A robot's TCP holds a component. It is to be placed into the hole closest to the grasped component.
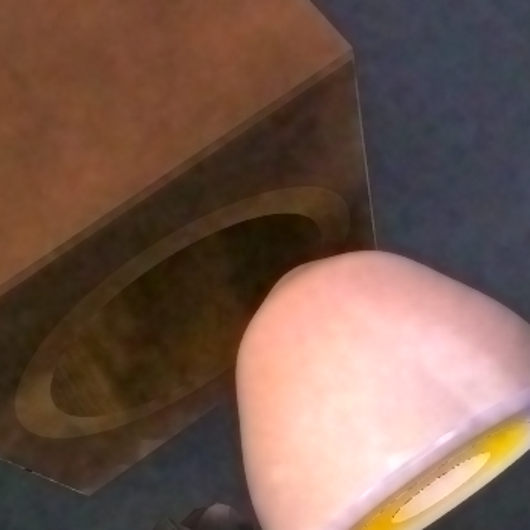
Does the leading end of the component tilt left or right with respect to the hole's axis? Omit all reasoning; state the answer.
Right
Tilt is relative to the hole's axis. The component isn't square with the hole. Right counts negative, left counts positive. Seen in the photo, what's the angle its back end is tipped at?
2°
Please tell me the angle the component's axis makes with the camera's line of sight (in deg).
67°
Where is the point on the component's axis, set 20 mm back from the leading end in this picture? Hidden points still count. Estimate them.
[382, 404]
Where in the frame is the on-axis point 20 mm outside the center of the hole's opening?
[280, 450]
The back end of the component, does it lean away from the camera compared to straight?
No
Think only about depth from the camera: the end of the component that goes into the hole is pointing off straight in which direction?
Away from the camera
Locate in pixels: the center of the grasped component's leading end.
[291, 275]
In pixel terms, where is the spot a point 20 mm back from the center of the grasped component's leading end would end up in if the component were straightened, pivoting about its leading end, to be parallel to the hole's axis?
[387, 403]
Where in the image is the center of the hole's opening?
[192, 320]
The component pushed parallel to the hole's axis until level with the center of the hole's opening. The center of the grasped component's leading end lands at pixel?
[277, 257]
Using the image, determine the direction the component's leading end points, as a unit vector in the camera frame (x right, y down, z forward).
[-0.51, -0.73, 0.46]
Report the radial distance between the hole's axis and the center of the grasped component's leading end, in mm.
14 mm
